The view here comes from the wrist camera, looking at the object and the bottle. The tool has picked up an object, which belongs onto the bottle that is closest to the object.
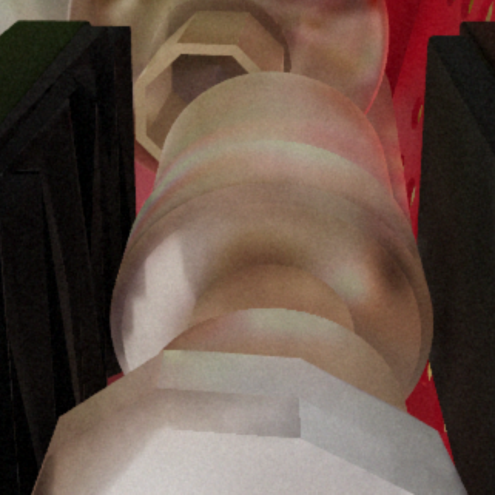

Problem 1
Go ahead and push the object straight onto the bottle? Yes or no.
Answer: No. Swing the object's tail end 4° closer to the camera, pivoting on its leading end. Shift the object 9.3 mm left and 3.2 mm farther from the camera. Then push it straight on.
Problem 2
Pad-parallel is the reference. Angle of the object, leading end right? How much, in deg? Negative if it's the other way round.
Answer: +1
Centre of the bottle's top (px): (206, 114)
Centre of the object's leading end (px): (272, 178)
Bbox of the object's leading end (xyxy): [160, 71, 386, 277]
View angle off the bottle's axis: 20°
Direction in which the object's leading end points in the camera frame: [0.02, -0.31, 0.95]
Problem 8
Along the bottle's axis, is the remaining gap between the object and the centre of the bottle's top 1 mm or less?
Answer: No
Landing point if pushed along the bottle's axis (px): (281, 109)
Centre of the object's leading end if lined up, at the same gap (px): (179, 184)
